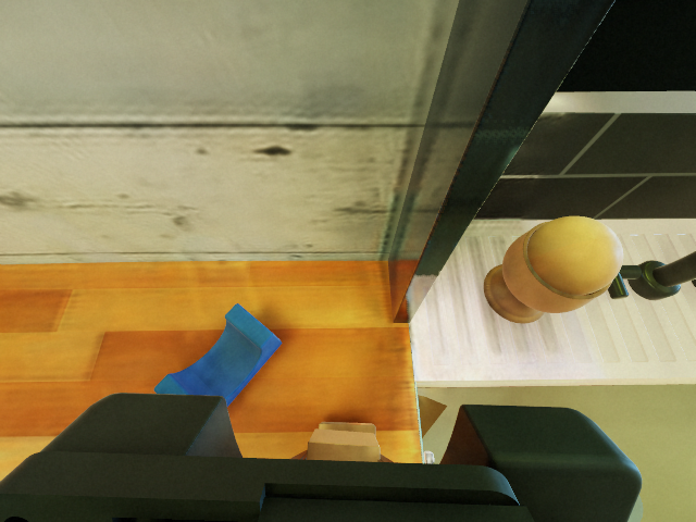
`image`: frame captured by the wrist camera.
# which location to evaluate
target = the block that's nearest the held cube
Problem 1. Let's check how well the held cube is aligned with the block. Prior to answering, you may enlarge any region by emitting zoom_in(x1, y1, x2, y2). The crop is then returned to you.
zoom_in(280, 362, 440, 522)
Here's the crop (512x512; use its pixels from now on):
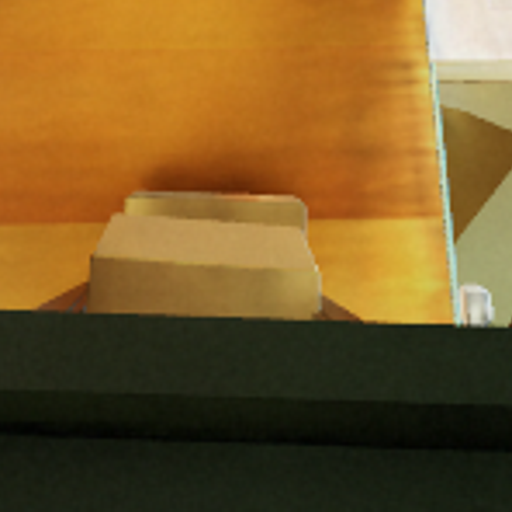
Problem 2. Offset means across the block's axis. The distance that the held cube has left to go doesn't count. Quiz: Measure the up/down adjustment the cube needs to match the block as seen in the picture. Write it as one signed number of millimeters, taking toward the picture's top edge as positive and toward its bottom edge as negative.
+2 mm
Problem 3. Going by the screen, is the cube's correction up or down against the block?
The correction is up on the screen.
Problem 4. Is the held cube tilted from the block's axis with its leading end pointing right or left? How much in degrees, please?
Unclear from this view: probably between 25 degrees left and 3 degrees right. A closer look or another angle would help.
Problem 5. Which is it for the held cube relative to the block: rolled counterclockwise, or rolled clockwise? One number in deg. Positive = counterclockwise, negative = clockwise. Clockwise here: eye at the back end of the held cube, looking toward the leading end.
-2
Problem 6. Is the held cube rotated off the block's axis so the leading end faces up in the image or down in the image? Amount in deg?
Unclear from this view: probably between 13 degrees up and 15 degrees down. I'd look again from closer, or from another side.
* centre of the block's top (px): [212, 300]
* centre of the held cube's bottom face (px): [199, 329]
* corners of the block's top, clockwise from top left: [123, 194], [307, 200], [308, 416], [109, 408]
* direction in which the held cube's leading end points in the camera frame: [-0.01, 0.33, 0.94]
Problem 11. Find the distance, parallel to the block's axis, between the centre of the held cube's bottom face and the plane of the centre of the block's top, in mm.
Hard to tell from nearly end-on: probably 7 to 27 mm. A look from the side would settle it.
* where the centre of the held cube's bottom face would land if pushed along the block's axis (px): [200, 316]
